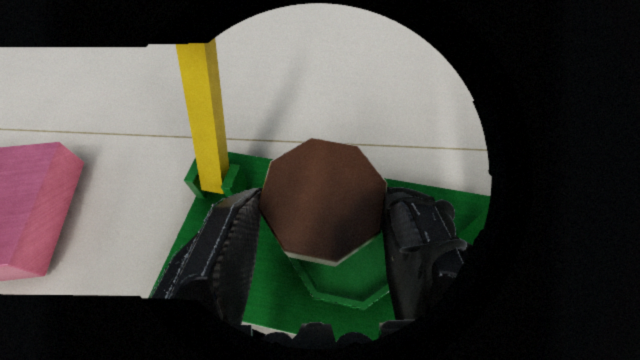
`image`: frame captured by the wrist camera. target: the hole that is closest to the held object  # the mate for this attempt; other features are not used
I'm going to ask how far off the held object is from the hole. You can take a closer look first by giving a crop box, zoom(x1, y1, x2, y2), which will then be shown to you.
zoom(130, 50, 430, 350)
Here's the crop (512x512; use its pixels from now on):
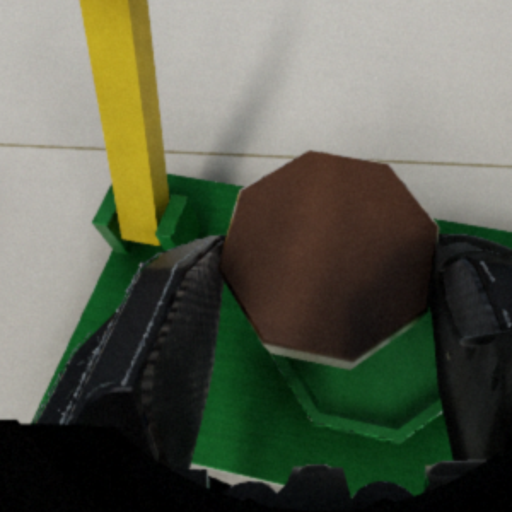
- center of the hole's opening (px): [373, 330]
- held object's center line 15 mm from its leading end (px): [329, 250]
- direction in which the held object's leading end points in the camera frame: [0.01, 0.35, 0.94]
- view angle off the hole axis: 19°
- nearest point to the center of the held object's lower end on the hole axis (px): [380, 295]
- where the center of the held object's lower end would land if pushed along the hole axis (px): [329, 307]

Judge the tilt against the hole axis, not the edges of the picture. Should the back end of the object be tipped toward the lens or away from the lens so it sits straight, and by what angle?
Away from the lens, 10°

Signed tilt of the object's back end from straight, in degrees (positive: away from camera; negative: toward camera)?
-10°

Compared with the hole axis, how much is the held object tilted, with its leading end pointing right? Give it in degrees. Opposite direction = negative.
-2

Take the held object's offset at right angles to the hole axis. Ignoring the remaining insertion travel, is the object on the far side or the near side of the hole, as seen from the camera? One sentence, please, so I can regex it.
It is on the far side.
